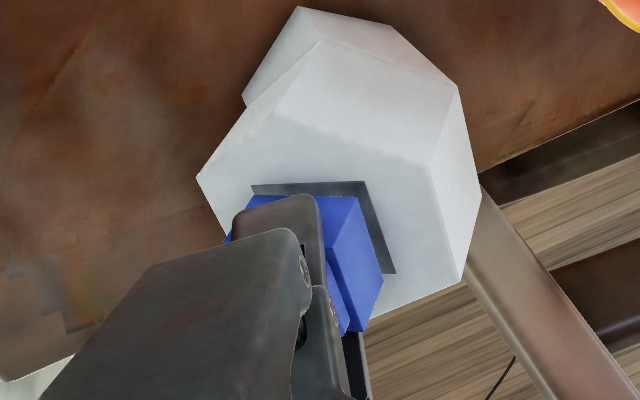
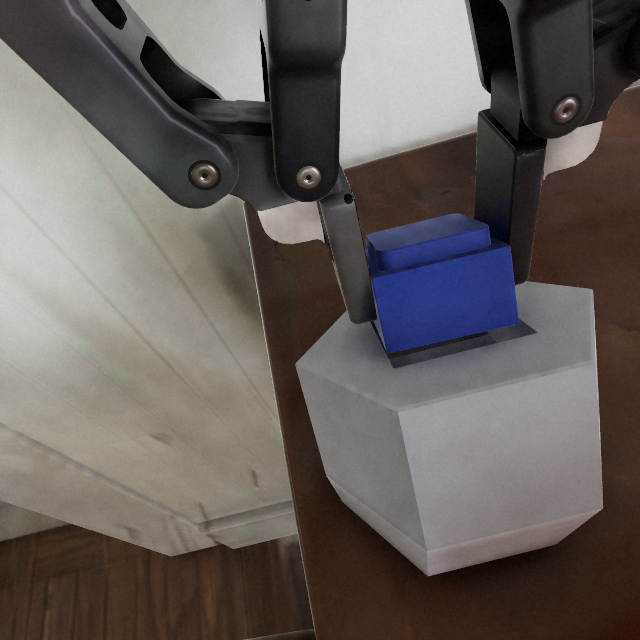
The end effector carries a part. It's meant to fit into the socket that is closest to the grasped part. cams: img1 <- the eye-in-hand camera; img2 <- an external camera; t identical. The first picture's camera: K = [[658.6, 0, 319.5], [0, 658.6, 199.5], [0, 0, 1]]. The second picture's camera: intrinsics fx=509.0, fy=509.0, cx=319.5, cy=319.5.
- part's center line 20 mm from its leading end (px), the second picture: [423, 244]
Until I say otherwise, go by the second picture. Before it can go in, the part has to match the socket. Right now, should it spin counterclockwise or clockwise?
counterclockwise
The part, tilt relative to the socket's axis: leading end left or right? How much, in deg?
0°
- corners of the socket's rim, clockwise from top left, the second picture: [368, 319], [482, 291], [538, 332], [393, 368]
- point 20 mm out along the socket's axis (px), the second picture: [431, 252]
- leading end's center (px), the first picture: [319, 237]
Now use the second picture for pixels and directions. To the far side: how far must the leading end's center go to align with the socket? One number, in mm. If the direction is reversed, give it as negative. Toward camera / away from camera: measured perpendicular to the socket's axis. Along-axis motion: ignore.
-0.8
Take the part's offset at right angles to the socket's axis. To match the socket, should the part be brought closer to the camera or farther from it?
Closer
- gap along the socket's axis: 1.9 mm
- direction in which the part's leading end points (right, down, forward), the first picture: [0.36, -0.65, 0.67]
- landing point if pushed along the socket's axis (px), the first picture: [321, 233]
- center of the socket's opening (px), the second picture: [443, 325]
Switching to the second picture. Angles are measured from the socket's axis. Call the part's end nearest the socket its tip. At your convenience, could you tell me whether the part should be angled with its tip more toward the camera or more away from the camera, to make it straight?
Away
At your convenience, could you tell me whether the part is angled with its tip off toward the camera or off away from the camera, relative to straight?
Toward
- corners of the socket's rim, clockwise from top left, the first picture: [249, 184], [364, 180], [396, 274], [291, 270]
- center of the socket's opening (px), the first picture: [324, 230]
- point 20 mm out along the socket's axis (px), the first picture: [299, 282]
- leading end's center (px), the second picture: [436, 318]
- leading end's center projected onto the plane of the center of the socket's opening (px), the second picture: [437, 324]
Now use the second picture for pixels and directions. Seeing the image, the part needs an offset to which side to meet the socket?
The right
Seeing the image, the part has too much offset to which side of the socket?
The left
